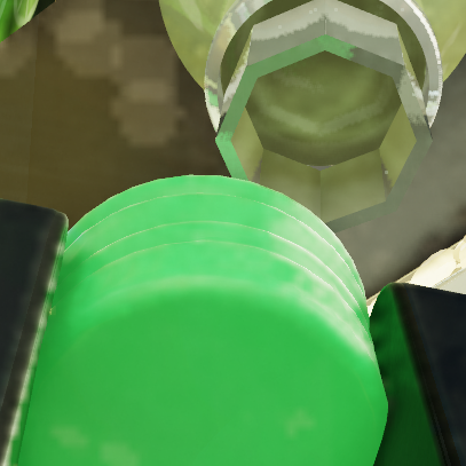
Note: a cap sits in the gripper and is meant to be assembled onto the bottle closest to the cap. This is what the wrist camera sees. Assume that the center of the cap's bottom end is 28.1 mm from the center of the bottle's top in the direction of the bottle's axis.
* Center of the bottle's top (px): x=322, y=140
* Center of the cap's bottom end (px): x=199, y=317
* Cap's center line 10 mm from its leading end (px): x=199, y=385
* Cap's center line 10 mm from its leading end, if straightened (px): x=187, y=384
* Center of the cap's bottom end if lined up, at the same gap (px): x=323, y=269
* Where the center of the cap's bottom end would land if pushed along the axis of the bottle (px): x=223, y=182

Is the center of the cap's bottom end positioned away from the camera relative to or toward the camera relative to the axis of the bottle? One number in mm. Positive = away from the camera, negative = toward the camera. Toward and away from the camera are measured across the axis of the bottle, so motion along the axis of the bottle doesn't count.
5

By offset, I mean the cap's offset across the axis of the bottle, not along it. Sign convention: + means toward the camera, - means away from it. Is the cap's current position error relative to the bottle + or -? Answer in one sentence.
The error is -.

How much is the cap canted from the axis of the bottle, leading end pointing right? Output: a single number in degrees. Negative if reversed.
-5

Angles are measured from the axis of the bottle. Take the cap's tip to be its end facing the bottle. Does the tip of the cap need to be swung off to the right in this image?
Yes.
